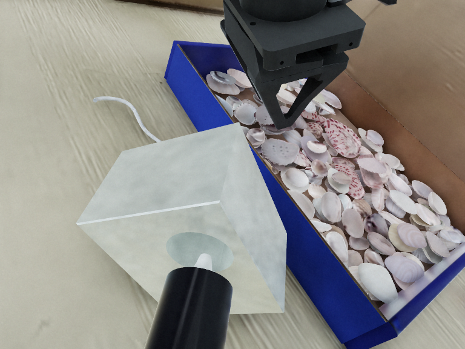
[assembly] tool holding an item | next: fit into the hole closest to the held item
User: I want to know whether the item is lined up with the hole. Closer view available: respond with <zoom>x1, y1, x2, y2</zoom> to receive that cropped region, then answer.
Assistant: <zoom>100, 169, 280, 349</zoom>
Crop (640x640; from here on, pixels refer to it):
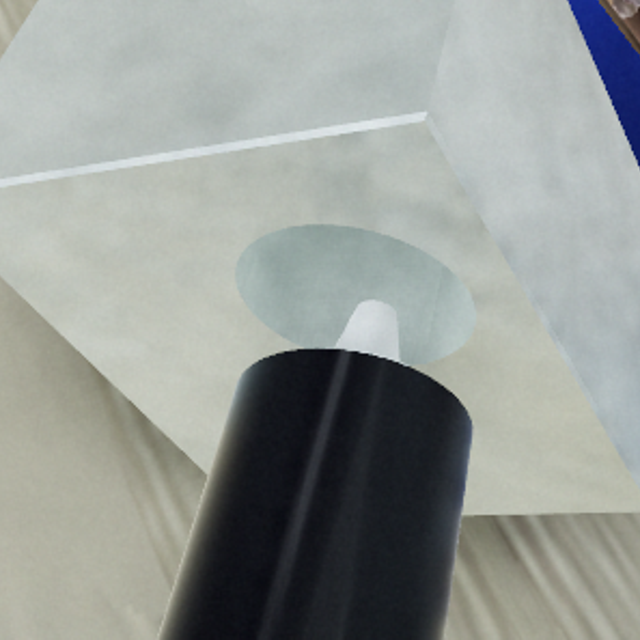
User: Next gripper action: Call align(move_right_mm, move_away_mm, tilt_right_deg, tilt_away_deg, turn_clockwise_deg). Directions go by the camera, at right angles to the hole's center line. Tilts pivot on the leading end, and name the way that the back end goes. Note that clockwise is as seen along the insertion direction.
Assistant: align(-2.6, 1.5, -1, 1, 0)
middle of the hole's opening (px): [354, 300]
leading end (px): [376, 312]
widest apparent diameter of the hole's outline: 246 px
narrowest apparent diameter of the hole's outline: 133 px
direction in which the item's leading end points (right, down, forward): [0.13, -0.66, 0.74]
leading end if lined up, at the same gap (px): [351, 313]
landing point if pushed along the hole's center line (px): [380, 299]
